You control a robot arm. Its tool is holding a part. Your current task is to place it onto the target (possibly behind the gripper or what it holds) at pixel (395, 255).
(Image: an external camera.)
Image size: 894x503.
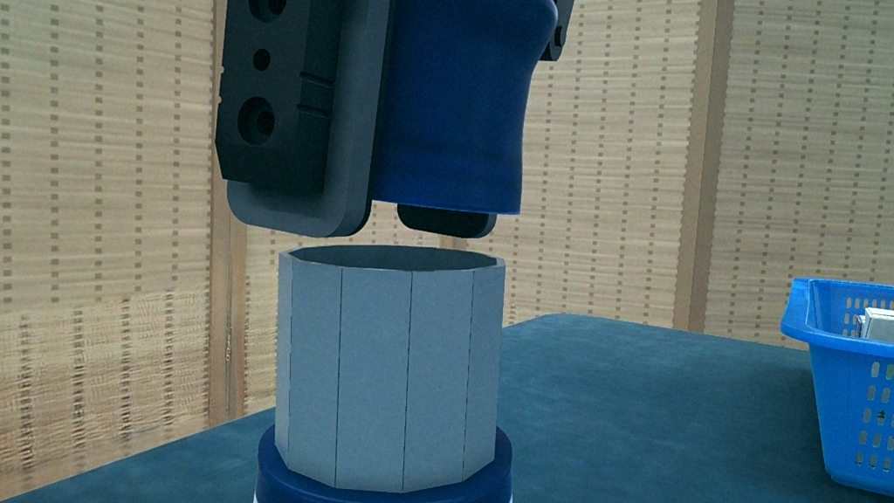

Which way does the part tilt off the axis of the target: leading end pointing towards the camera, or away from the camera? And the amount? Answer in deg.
2° away

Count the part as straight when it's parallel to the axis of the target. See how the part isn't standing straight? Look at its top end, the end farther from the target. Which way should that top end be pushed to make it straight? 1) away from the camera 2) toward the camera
1

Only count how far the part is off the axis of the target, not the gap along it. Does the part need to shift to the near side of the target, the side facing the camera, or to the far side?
near

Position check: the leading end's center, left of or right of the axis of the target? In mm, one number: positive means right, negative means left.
0

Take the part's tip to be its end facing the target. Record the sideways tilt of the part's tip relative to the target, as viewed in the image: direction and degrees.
Left, 5°

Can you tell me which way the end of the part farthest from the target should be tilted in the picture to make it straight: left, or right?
Left
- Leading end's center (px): [395, 196]
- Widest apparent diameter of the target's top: 224 px
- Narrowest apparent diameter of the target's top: 26 px
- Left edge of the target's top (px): [281, 251]
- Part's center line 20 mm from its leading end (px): [408, 87]
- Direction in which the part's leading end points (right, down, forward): [-0.13, 0.98, 0.12]
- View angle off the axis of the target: 83°

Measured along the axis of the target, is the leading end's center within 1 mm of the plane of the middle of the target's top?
No
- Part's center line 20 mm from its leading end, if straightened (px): [399, 87]
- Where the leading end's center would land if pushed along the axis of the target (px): [392, 252]
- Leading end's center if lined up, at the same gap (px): [397, 196]
